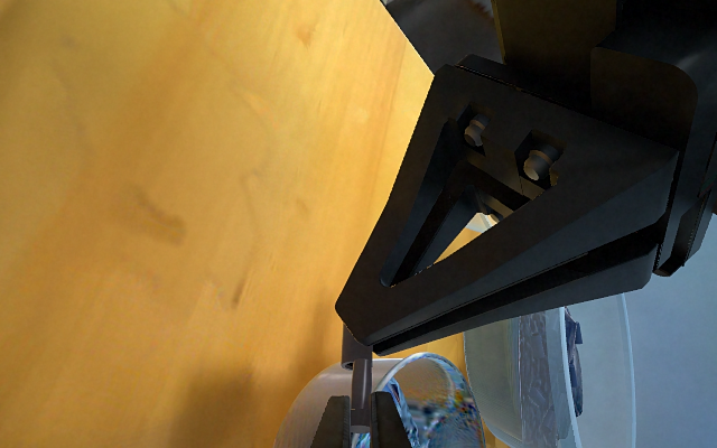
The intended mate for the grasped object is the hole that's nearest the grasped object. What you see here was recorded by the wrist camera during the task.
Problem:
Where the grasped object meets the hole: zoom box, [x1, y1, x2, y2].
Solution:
[300, 300, 440, 440]
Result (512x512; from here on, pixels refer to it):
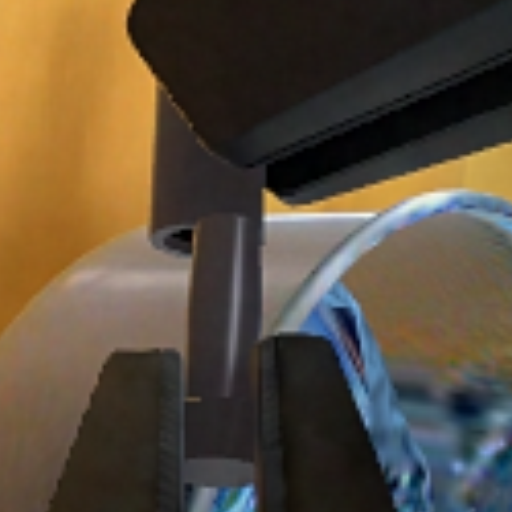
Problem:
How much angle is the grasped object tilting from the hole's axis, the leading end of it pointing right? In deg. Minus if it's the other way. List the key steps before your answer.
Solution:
Leading end at [228, 227]
10 mm back along its center line: [221, 374]
If it were straight, that would be at [222, 378]
The difference has a component of 0.4 px left
At about 15.16 px/mm, that's 0.4 / 15.16 = 0.0 mm
Its back end leans asin(0.0 / 10) = 0° that way
Final answer: 0
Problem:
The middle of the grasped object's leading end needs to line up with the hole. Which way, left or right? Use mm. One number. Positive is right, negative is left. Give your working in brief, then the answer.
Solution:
Leading end at [228, 227], hole at [206, 241]
Gap along the axis ≈ 0.9 mm
Pushed straight in, it lands at [228, 214]
Its miss has a component of 20.6 px right
Scale that way ≈ 13.84 px/mm
Offset = 20.6 / 13.84 = 1.5 mm
Final answer: -1.5
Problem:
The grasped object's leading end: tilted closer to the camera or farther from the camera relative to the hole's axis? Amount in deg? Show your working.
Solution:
If it were straight, the grasped object would be seen about 71° from end-on
It's seen about 67° from end-on
Its back end leans 71 - 67 = 4° closer to the camera, so its leading end points farther from the camera
Final answer: Farther, 4°
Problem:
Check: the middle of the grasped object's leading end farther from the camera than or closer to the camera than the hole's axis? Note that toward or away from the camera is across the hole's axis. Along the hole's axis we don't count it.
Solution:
Closer
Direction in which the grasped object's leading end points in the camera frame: [0.05, -0.74, 0.67]
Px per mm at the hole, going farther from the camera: 4.4
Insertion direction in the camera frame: [0.05, -0.79, 0.61]
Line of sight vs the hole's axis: 72°
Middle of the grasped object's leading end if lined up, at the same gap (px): [206, 254]
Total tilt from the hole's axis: 5°
